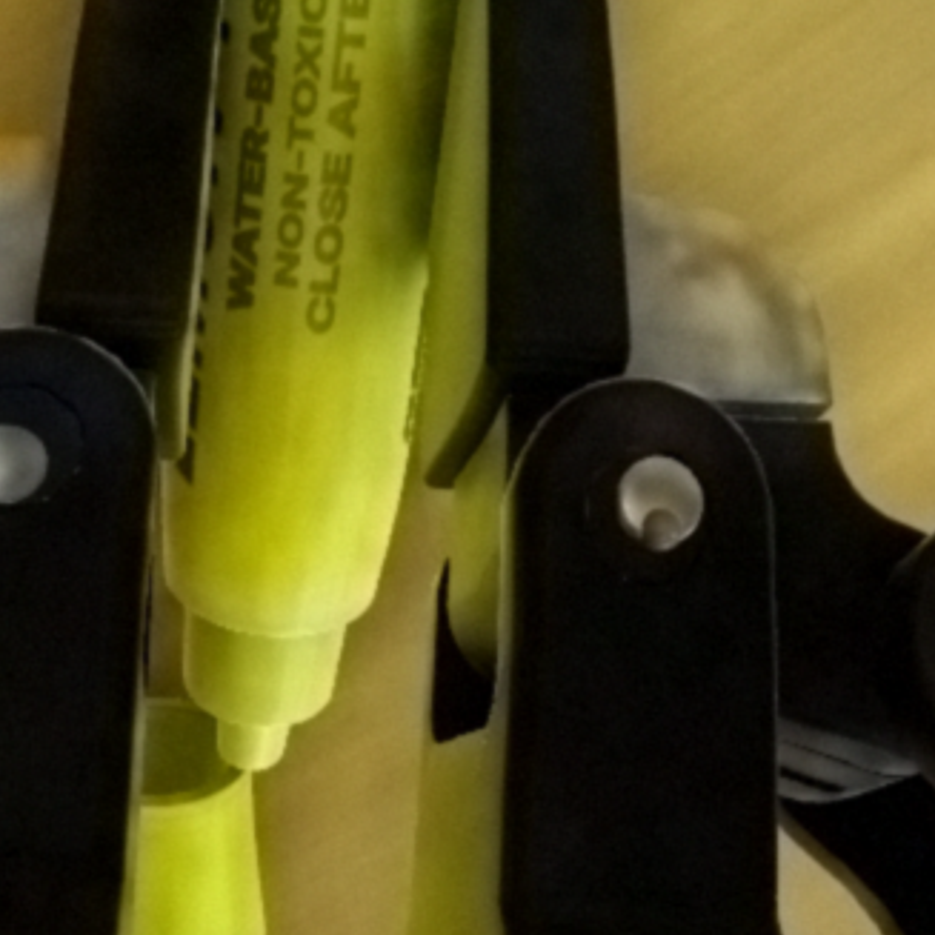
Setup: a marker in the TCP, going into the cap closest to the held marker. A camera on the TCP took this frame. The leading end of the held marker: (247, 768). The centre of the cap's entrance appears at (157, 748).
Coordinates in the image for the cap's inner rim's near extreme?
(155, 795)

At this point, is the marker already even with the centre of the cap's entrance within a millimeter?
yes

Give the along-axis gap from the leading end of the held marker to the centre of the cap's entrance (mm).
0.6 mm

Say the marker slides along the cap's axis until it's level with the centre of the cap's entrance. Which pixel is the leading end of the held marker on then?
(247, 774)

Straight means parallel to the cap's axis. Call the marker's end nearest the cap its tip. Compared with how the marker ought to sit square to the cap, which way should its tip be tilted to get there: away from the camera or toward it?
Toward it

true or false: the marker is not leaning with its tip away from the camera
false

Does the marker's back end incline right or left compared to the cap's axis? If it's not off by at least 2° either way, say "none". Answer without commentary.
right

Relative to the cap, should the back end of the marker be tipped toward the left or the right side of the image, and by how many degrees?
Toward the left side, 4.2 degrees

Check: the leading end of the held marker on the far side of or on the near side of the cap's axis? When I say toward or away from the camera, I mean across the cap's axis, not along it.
near side

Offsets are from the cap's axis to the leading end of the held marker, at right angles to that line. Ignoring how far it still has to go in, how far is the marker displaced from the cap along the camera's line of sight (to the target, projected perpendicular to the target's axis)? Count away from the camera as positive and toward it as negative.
-3.6 mm
